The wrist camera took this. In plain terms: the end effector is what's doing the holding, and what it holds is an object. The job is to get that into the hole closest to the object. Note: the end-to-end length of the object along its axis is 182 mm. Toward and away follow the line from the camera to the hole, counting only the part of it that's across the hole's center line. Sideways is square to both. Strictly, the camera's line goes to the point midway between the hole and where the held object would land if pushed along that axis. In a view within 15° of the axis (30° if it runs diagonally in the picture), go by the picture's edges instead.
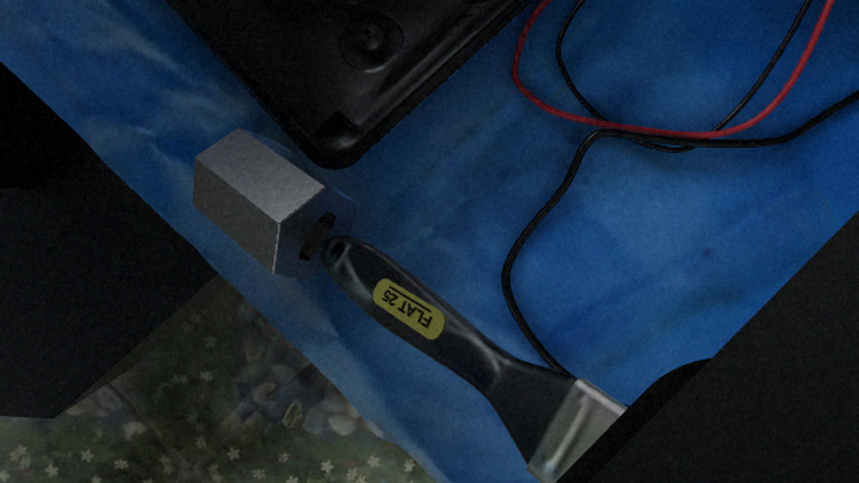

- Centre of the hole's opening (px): (317, 237)
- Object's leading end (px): (326, 245)
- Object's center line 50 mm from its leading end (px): (403, 303)
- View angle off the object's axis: 39.2°
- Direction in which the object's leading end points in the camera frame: [-0.64, -0.38, 0.67]
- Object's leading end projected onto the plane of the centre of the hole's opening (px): (325, 244)

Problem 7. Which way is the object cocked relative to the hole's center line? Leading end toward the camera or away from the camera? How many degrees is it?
Away, 14.9°

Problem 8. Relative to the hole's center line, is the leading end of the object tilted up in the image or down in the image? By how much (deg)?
Down, 0.2°

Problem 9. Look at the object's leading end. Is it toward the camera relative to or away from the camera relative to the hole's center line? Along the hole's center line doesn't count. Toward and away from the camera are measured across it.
Away

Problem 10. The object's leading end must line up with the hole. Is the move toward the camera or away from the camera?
Toward
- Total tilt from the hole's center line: 14.9°
